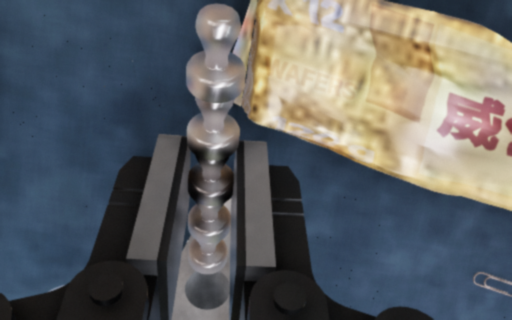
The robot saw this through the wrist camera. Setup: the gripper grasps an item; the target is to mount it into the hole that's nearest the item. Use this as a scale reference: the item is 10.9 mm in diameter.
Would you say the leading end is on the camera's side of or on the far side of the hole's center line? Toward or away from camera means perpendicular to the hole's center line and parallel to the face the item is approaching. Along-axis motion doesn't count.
camera's side
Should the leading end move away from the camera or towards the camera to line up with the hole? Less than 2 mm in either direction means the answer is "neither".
neither
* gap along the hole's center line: 20.9 mm
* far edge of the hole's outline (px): (208, 268)
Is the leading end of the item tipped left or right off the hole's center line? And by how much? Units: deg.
left, 1 deg
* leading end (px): (207, 258)
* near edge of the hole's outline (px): (207, 309)
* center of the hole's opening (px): (207, 288)
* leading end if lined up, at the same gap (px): (208, 253)
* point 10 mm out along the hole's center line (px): (208, 272)
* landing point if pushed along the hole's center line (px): (206, 293)
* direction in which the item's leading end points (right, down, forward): [-0.10, 0.67, 0.74]
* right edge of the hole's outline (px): (230, 288)
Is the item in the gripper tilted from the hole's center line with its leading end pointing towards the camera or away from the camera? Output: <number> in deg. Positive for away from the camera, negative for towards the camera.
0
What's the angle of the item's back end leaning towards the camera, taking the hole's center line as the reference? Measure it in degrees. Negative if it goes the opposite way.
0
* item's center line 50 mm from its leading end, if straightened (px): (210, 132)
